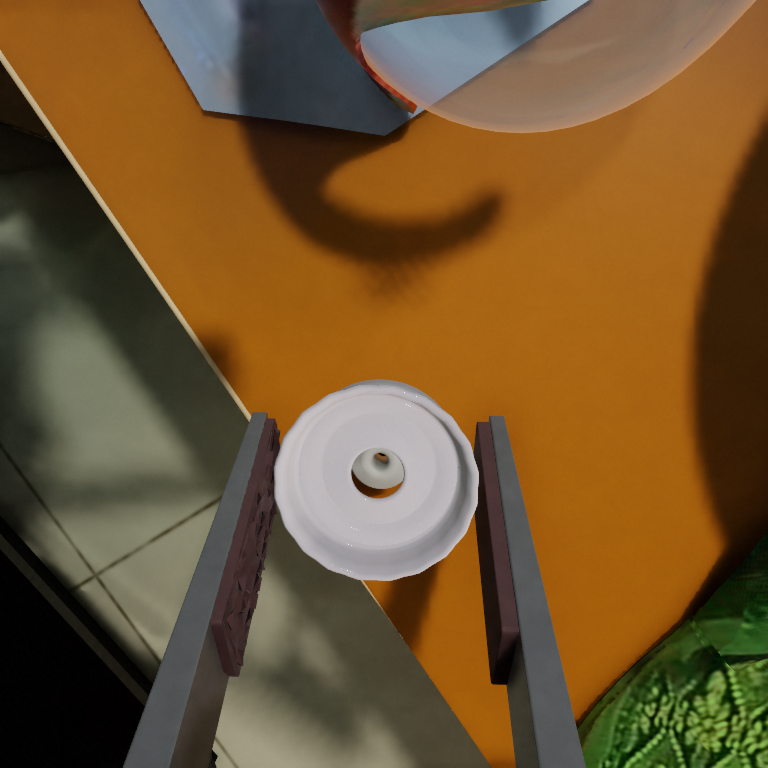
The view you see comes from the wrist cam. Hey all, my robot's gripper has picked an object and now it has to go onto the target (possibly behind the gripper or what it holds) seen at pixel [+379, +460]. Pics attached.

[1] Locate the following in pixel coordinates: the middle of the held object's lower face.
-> (380, 456)

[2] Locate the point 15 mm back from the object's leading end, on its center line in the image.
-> (377, 474)

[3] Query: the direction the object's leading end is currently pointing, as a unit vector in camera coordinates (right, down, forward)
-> [0.04, -0.18, 0.98]

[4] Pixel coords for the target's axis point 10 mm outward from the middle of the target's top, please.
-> (375, 472)

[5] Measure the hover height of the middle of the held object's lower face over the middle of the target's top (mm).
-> 3.3

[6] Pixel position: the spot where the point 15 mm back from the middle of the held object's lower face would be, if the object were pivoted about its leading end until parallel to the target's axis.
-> (372, 475)

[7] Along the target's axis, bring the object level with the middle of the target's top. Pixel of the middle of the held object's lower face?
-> (381, 452)

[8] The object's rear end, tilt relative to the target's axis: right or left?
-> Right

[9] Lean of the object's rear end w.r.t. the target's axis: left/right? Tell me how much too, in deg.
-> 3.5° right
